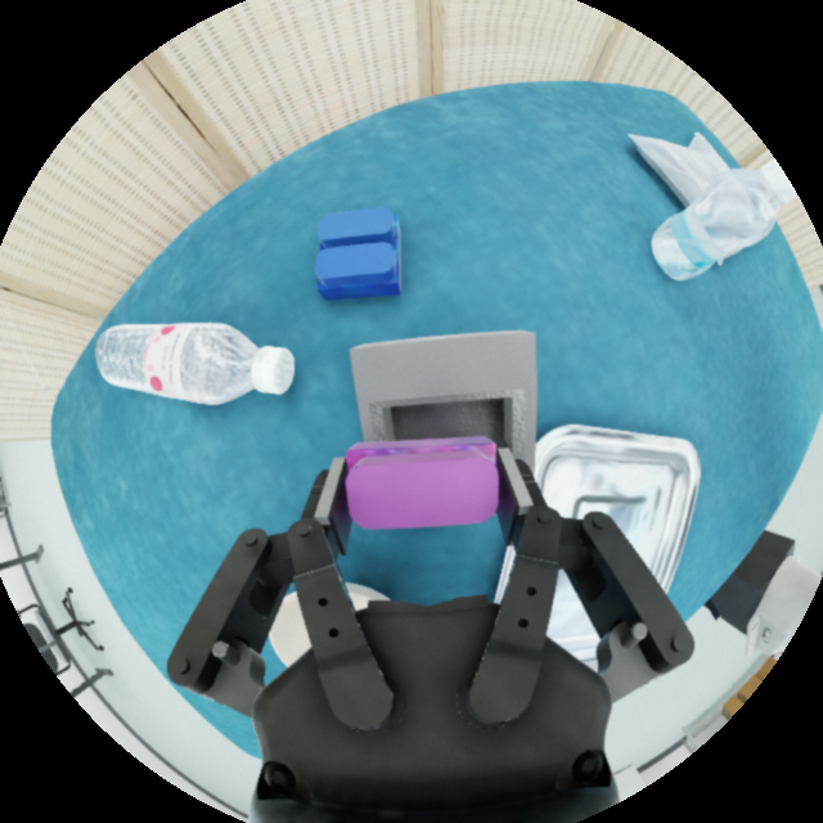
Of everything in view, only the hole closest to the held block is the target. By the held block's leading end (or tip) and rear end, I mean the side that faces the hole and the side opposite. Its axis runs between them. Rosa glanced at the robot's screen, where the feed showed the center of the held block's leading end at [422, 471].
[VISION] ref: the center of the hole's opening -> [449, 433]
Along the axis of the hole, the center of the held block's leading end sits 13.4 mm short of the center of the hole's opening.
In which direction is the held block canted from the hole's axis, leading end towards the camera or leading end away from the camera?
away

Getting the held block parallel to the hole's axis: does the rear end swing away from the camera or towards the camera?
away

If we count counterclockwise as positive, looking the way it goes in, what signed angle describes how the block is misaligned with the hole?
-3°

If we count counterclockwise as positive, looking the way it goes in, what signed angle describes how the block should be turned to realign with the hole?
3°

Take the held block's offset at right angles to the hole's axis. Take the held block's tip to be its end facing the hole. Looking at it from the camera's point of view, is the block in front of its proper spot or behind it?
behind

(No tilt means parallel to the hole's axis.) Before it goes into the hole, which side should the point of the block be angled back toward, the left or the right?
It should be angled back toward the right.

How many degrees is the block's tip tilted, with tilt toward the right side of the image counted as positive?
-4°
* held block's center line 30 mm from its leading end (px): [424, 490]
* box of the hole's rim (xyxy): [382, 396, 512, 466]
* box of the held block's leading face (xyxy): [356, 435, 486, 503]
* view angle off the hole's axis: 22 degrees
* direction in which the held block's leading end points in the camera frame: [0.01, -0.06, 1.00]
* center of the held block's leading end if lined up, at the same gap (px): [450, 444]
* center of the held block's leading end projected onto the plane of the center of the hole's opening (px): [423, 458]
